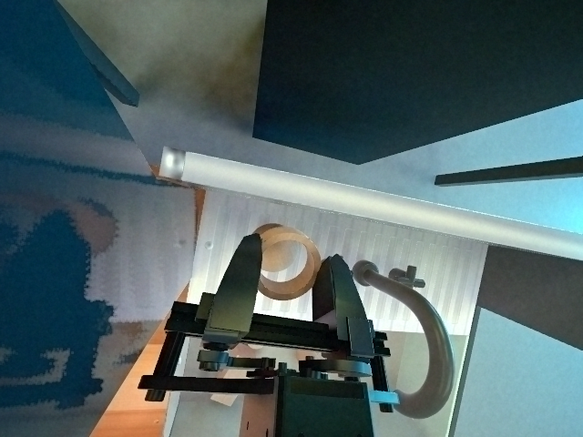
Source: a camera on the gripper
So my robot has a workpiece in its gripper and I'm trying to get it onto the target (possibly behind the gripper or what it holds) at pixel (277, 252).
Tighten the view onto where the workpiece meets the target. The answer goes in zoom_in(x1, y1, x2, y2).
zoom_in(220, 210, 330, 320)
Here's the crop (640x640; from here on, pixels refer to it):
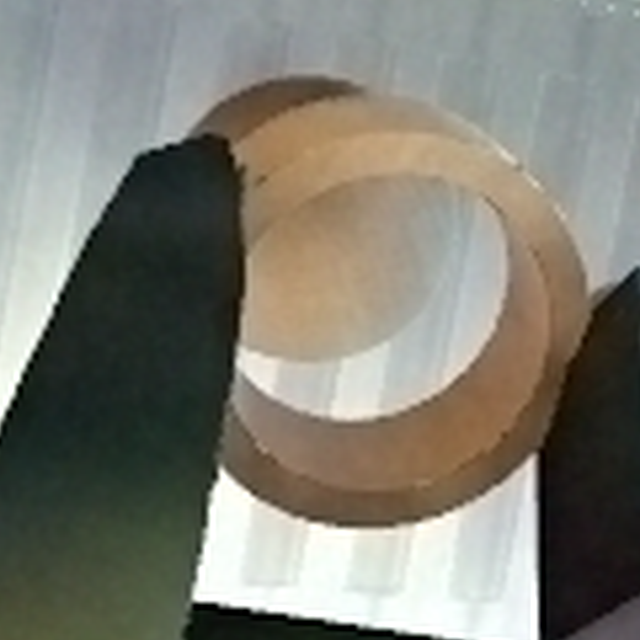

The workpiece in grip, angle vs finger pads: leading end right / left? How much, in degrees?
0°

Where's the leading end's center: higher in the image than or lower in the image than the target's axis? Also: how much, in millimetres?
2.4 mm higher

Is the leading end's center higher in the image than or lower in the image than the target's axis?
Higher

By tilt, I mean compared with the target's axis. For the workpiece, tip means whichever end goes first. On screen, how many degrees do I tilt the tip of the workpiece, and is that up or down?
7°, down

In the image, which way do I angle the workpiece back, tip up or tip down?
Tip down

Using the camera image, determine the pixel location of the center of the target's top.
(333,244)

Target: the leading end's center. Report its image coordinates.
(362,279)

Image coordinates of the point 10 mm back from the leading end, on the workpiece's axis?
(379,314)

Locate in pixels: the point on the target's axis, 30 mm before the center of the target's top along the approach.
(384,304)

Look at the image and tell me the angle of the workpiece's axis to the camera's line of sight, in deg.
23

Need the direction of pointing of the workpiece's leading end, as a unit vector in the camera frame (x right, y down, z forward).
[-0.20, -0.19, 0.96]

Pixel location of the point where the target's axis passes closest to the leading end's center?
(380,300)

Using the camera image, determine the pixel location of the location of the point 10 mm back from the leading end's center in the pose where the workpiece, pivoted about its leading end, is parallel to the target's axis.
(382,303)

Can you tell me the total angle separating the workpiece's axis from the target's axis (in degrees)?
7
